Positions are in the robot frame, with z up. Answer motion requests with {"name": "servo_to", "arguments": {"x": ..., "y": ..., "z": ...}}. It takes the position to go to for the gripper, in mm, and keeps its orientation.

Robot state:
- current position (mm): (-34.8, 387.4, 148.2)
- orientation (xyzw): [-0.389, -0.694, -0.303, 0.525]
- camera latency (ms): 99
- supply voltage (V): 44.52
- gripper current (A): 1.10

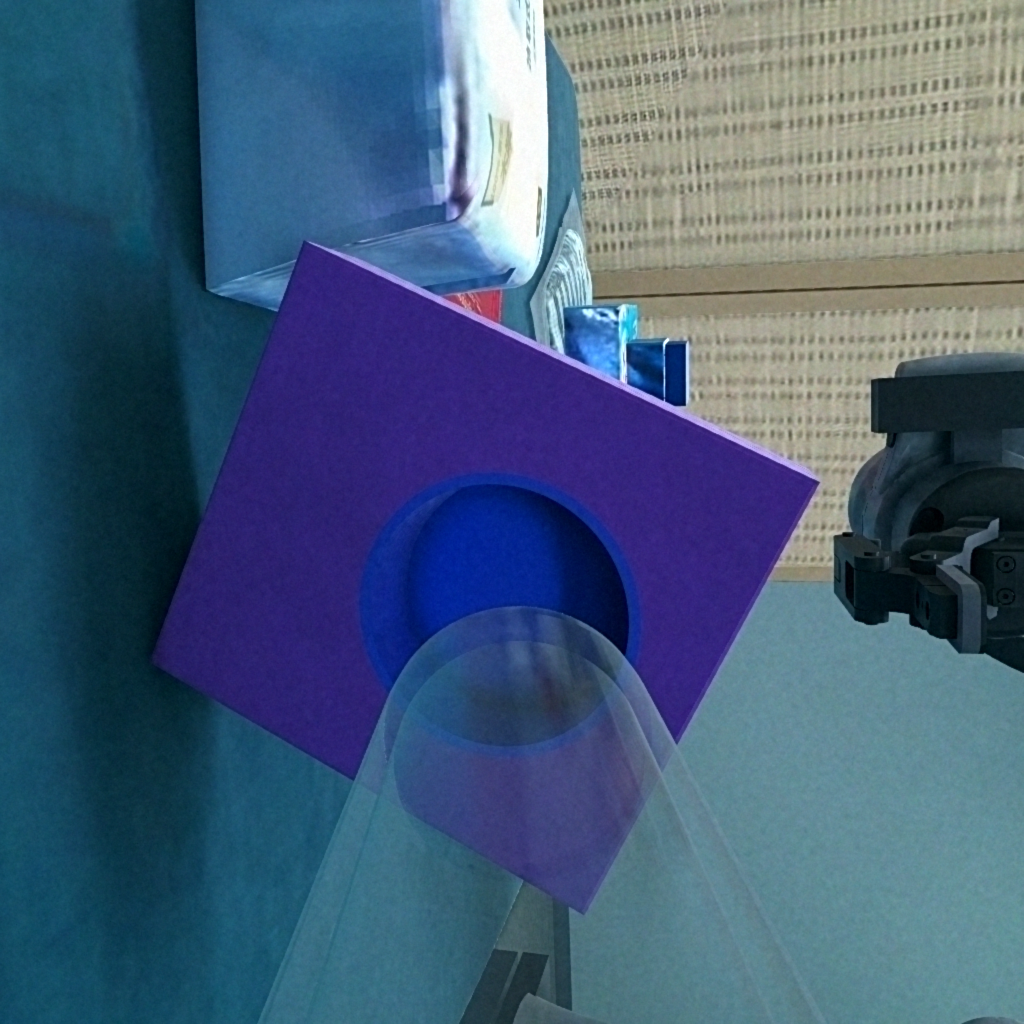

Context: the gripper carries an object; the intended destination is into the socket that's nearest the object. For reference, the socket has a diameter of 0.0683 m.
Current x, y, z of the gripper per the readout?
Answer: (-34.8, 387.4, 148.2)
